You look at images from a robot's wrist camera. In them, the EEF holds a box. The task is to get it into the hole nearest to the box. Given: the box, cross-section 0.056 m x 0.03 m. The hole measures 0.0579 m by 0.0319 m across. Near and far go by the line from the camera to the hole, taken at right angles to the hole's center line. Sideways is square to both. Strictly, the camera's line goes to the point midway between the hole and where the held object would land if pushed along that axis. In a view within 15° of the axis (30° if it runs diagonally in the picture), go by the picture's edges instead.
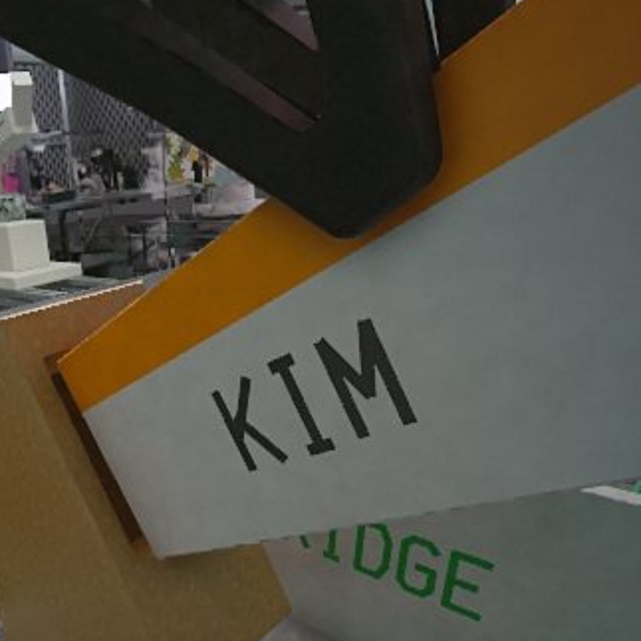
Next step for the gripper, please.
Turn the box 2 degrees clockwise, as seen from its back end. Move the box 1 mm up in the image and 1 mm towards the camera. Then guide it straight in.

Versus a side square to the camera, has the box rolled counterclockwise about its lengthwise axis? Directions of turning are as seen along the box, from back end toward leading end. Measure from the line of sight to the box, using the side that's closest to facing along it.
Yes

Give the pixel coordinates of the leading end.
[145, 441]

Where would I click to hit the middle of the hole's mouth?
[136, 440]

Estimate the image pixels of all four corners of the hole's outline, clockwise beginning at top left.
[41, 357], [132, 327], [218, 512], [139, 564]

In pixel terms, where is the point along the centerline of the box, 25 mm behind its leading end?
[208, 413]

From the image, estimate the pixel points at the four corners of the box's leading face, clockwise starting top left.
[53, 363], [136, 331], [225, 508], [155, 560]

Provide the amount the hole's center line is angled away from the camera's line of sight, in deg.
38 degrees

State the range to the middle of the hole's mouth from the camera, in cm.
16.0 cm

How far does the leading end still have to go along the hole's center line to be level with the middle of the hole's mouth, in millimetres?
2 mm

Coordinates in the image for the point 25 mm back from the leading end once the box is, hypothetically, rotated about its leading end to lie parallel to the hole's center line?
[207, 414]

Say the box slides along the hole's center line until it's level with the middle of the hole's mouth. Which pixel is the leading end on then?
[141, 443]
